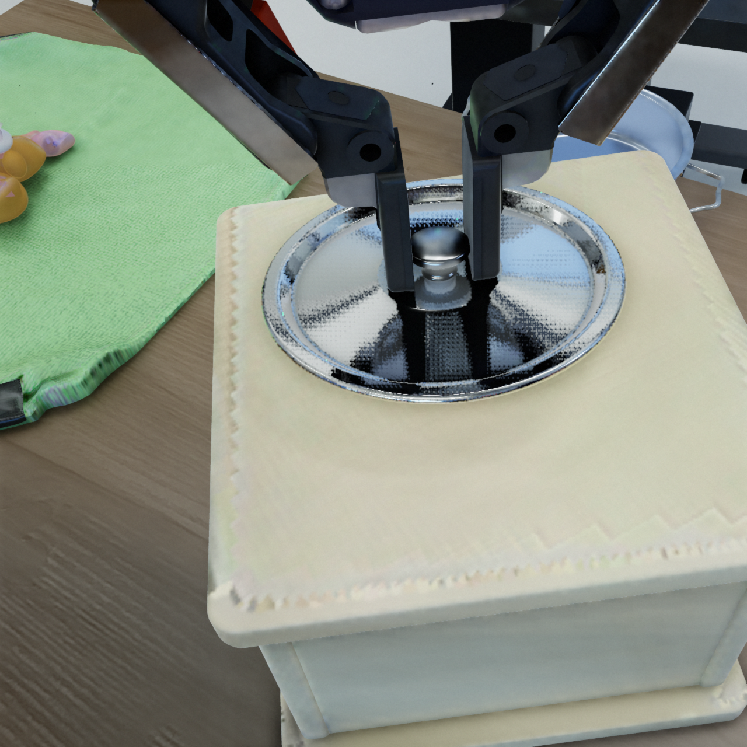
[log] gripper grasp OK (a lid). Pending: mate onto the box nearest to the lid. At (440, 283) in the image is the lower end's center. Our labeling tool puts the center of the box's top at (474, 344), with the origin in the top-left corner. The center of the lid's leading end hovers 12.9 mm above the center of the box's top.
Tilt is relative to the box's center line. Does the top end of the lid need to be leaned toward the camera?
Yes
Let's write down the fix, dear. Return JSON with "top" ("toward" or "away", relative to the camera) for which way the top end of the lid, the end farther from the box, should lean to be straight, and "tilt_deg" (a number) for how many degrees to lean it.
{"top": "toward", "tilt_deg": 8}
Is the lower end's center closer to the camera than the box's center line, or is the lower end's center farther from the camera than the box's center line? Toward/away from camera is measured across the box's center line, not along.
Farther
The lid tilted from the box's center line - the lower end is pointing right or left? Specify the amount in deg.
0 deg
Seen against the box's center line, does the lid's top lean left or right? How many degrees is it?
0 deg
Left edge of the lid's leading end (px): (287, 291)
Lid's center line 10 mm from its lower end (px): (438, 253)
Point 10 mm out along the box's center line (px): (474, 320)
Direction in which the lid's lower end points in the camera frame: [0.10, 0.73, 0.67]
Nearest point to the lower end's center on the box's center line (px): (474, 313)
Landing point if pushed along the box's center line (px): (442, 315)
